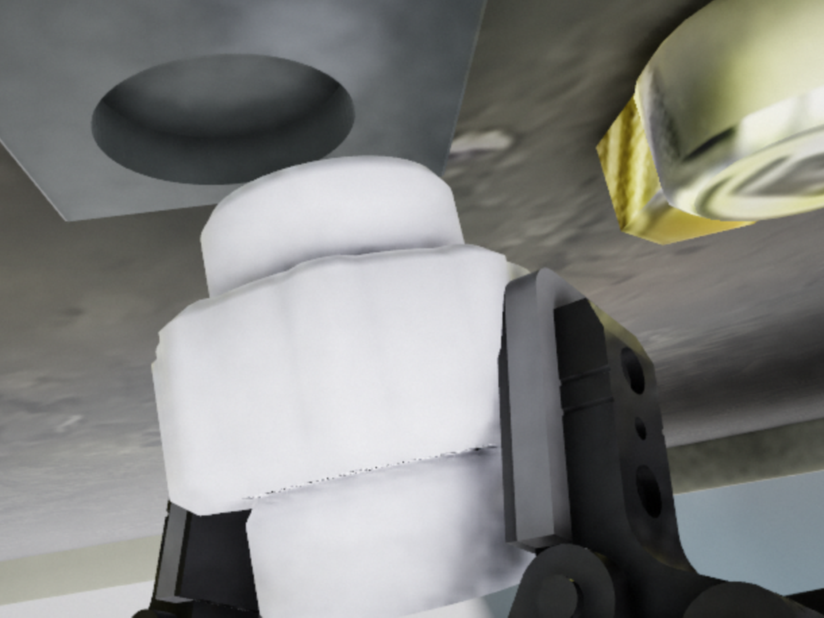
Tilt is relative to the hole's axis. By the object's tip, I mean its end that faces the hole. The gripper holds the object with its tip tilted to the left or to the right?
The tip is tilted to the left.

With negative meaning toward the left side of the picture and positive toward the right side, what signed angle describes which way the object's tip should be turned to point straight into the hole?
+3°

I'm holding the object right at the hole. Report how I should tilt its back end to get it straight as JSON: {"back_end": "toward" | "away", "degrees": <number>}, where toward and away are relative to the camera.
{"back_end": "toward", "degrees": 2}

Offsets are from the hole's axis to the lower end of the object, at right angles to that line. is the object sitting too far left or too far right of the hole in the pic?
too far right

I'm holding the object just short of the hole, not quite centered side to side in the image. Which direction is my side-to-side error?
Rightward.
